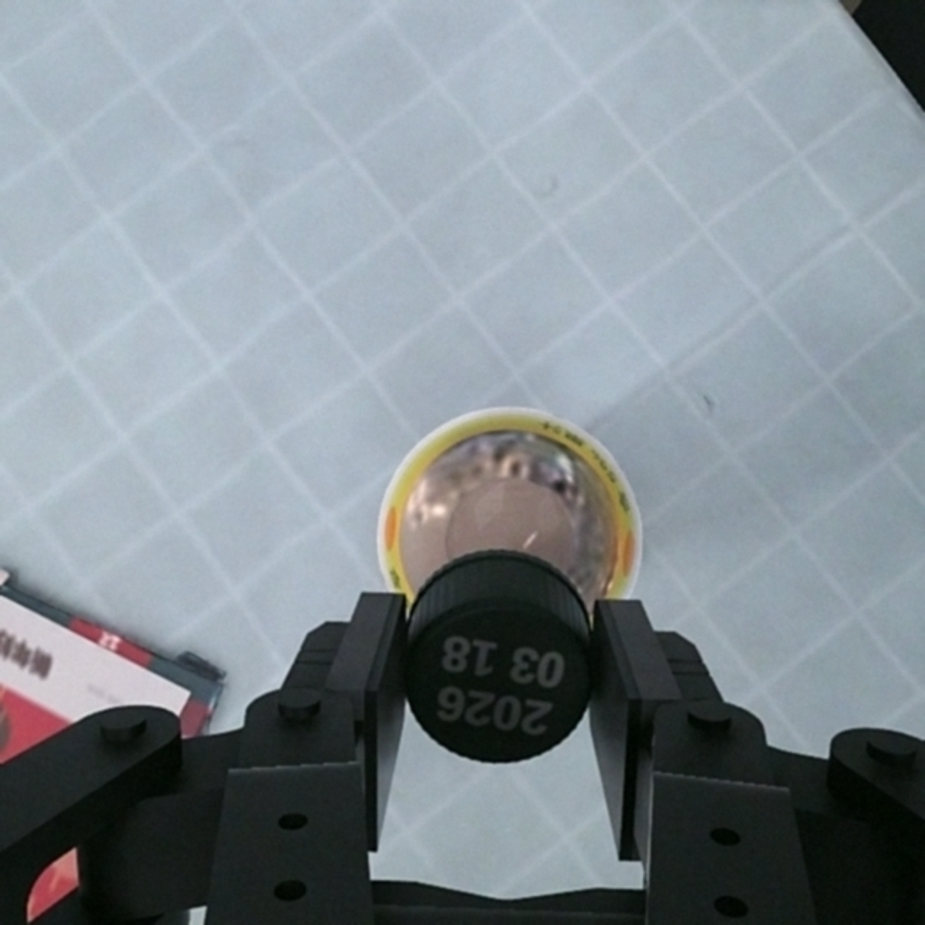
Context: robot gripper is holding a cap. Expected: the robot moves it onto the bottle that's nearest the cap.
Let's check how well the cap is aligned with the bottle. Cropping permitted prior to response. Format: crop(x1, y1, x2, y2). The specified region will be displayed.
crop(260, 320, 760, 820)
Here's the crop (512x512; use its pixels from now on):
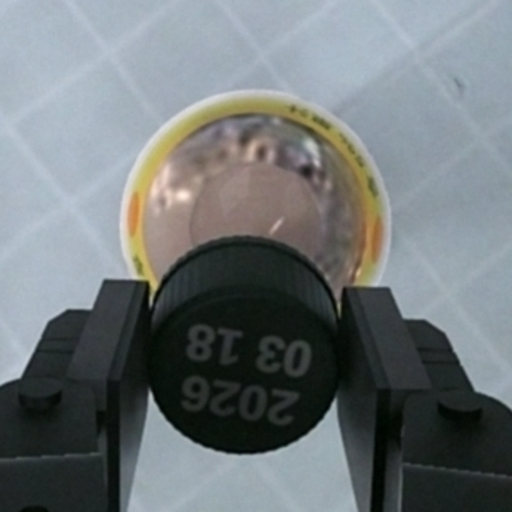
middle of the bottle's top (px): (255, 227)
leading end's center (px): (244, 320)
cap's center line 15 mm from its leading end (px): (243, 370)
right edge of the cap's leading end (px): (339, 321)
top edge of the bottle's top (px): (254, 161)

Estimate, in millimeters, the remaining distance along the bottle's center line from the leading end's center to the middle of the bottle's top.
Can't tell exactly when looking along the axis: probably 16 to 36 mm. A look from the side would settle it.
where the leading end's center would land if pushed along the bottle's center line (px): (244, 306)
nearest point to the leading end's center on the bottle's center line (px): (256, 228)
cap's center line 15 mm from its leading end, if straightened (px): (243, 330)

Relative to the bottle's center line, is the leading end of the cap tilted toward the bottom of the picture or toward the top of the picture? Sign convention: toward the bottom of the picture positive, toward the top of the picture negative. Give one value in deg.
-23

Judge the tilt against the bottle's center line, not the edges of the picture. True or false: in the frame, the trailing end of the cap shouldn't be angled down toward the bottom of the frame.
True

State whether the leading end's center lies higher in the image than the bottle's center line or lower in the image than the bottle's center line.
lower
